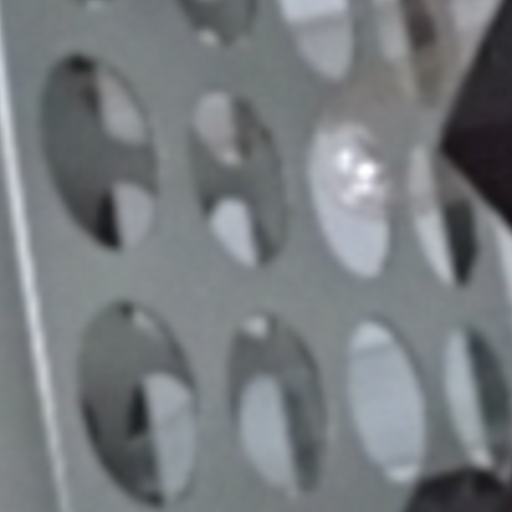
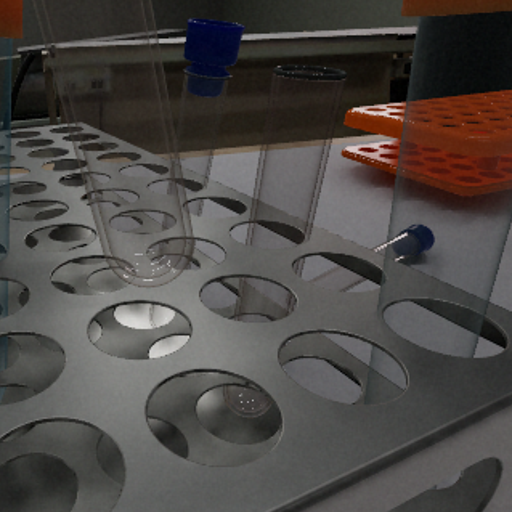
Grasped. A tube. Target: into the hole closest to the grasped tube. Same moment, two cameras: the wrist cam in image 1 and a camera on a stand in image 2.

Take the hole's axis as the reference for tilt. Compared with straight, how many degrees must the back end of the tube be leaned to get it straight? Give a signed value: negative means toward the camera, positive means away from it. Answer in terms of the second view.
+3°
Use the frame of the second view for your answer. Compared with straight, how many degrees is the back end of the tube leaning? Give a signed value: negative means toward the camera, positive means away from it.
-3°
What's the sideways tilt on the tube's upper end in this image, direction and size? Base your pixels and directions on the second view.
Left, 11°
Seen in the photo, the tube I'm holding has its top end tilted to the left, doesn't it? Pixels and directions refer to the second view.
Yes
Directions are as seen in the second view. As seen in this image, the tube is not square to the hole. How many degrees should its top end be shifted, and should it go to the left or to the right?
11 degrees, to the right
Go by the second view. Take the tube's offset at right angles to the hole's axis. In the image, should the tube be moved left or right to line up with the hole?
Left
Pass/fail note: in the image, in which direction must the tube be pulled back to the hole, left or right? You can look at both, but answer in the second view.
Left
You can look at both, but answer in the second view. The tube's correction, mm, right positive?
-3 mm
